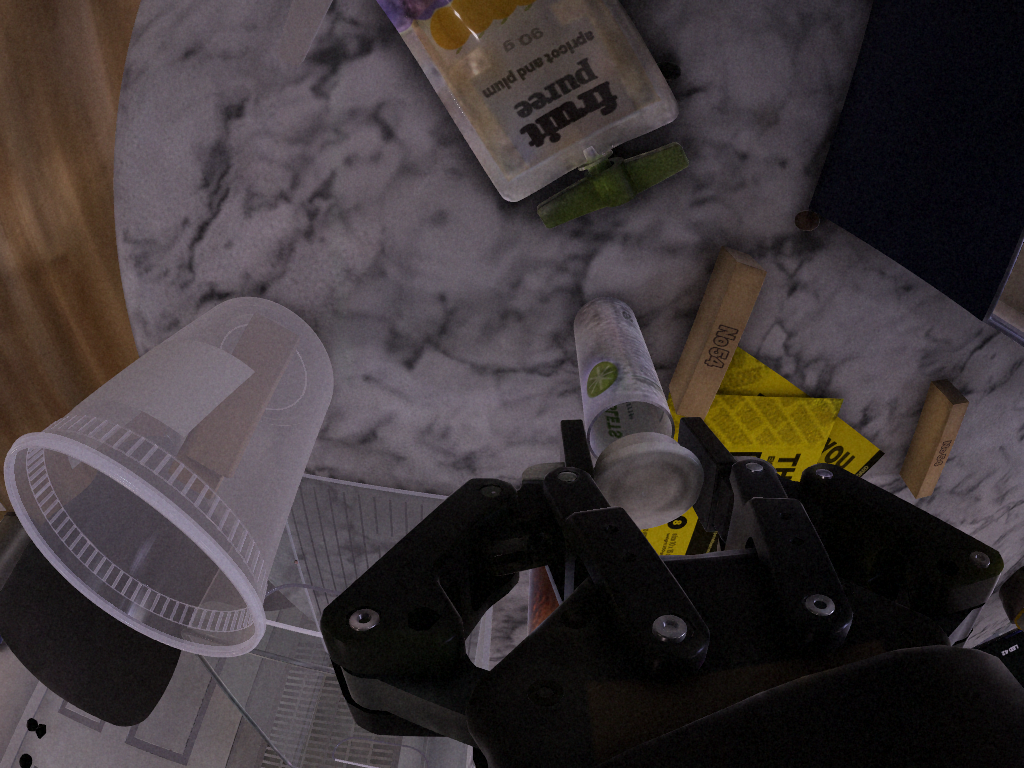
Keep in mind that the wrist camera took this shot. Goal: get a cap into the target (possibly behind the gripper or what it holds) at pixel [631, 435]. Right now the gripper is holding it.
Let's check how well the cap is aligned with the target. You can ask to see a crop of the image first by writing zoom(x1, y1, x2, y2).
zoom(530, 310, 730, 510)
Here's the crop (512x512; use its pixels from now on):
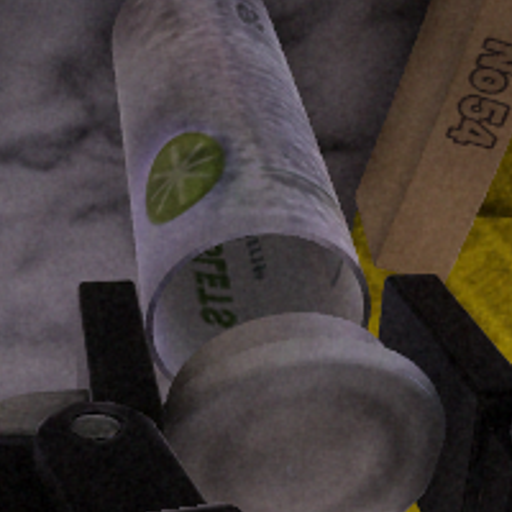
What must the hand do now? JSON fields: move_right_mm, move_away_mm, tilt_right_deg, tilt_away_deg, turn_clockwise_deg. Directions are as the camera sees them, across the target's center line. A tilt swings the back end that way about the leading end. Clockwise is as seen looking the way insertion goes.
{"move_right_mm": -0.7, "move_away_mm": 3.4, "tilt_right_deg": -1, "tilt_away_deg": -4, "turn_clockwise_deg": 0}
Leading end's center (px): (281, 400)
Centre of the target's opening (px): (258, 321)
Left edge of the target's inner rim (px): (153, 345)
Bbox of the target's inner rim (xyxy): [152, 233, 362, 402]
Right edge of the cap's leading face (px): (394, 372)
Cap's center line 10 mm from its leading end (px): (295, 463)
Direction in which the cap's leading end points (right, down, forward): [0.01, -0.59, 0.81]
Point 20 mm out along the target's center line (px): (281, 426)
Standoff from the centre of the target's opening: 19.1 mm
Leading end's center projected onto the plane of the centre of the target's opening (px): (259, 300)
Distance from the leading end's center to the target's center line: 3.4 mm
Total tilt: 4 degrees
